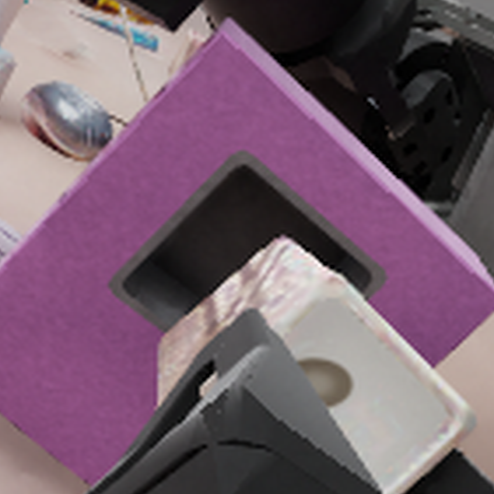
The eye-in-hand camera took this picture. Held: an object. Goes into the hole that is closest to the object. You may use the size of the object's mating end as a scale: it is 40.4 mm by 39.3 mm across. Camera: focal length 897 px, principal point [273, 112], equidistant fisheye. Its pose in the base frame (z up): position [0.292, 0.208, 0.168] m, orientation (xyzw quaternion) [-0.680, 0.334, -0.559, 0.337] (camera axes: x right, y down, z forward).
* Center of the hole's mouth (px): [247, 282]
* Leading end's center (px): [274, 342]
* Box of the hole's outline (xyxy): [119, 156, 376, 396]
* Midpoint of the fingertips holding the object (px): [326, 394]
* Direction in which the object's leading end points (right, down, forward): [-0.18, -0.08, 0.98]
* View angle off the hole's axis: 22 degrees
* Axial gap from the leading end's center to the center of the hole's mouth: 26 mm
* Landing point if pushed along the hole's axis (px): [272, 297]
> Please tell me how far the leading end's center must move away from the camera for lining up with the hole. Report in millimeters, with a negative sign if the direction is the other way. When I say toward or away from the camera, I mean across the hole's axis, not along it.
-4
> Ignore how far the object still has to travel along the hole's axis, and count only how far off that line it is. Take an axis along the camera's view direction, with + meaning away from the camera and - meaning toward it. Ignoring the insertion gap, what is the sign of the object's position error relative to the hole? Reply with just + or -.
+
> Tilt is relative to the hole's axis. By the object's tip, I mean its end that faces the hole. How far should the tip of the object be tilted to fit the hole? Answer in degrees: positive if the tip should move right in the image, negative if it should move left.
+9°
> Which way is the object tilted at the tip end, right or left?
Left
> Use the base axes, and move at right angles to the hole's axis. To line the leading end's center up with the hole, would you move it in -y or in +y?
+y
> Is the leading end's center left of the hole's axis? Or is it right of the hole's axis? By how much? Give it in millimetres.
Right, 6 mm
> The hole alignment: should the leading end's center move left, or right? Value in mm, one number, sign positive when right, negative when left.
-6
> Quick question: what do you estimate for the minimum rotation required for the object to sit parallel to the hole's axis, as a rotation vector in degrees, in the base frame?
[2, -10, -5]
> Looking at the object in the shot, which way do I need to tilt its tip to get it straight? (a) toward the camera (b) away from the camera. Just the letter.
a
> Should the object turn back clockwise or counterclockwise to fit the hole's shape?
counterclockwise
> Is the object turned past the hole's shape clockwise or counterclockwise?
clockwise
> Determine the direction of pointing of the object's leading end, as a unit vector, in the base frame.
[0.95, 0.27, -0.18]
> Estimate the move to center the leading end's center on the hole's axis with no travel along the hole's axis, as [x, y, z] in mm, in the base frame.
[-1.5, 7.4, 0.1]
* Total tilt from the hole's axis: 11 degrees
